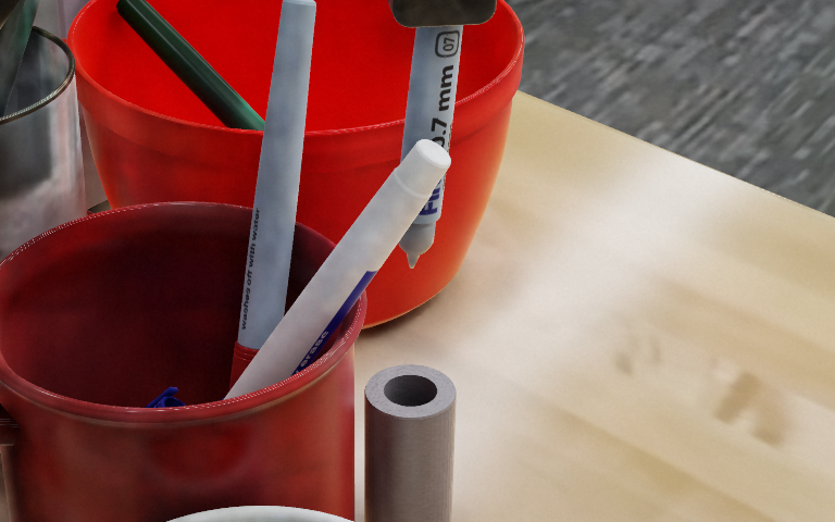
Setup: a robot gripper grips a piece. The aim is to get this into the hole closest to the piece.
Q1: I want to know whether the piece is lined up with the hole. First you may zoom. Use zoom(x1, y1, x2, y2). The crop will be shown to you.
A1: zoom(280, 140, 550, 410)
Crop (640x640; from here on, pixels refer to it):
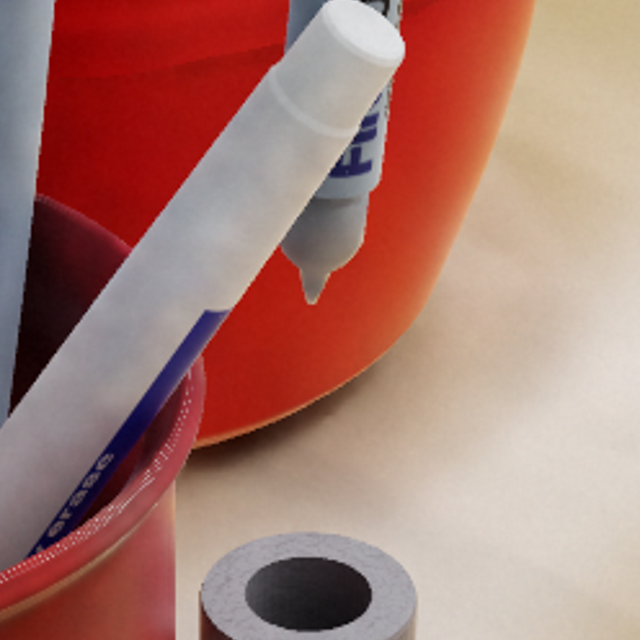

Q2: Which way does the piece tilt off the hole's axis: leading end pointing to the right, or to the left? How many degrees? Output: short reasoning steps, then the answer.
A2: Leading end at (311, 301)
10 mm back along its center line: (321, 215)
If it were straight, that would be at (312, 213)
The difference has a component of 8.6 px to the right
At about 10.35 px/mm, that's 8.6 / 10.35 = 0.8 mm
Its tail end leans asin(0.8 / 10) = 5° that way, so its leading end points to the left
=> Left, 5 degrees
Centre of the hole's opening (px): (308, 593)
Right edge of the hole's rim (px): (372, 594)
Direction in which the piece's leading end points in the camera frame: [-0.10, 0.84, 0.53]
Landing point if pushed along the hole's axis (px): (306, 592)
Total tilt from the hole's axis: 5 degrees
